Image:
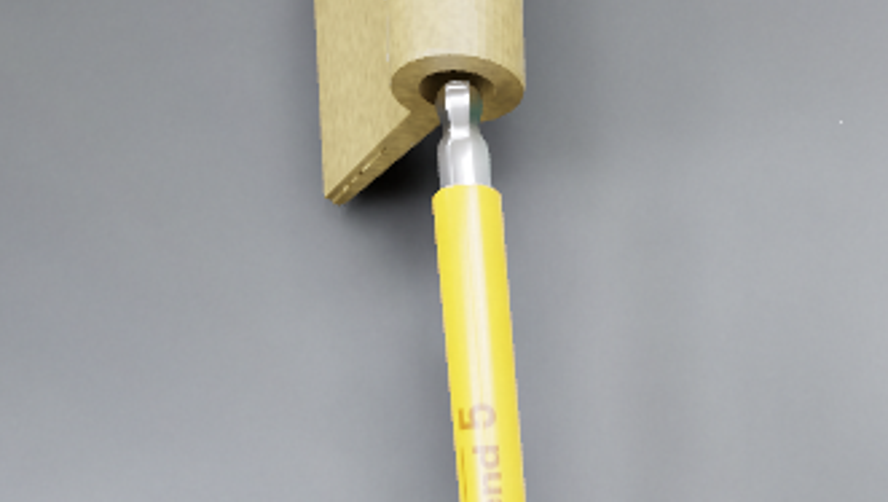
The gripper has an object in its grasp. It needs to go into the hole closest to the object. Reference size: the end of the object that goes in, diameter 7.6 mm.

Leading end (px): [457, 86]
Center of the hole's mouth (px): [457, 90]
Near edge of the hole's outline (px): [456, 69]
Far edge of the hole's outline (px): [458, 110]
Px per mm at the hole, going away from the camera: 4.6
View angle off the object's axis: 67°
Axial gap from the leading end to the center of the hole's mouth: 1 mm
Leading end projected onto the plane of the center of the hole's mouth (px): [456, 76]
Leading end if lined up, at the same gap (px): [457, 100]
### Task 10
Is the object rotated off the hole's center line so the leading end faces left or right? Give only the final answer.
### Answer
Left
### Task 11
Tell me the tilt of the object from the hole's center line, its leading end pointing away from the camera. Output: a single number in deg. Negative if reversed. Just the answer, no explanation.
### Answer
-3
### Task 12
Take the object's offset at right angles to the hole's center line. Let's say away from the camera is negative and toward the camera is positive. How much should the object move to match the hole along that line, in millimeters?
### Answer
-3 mm
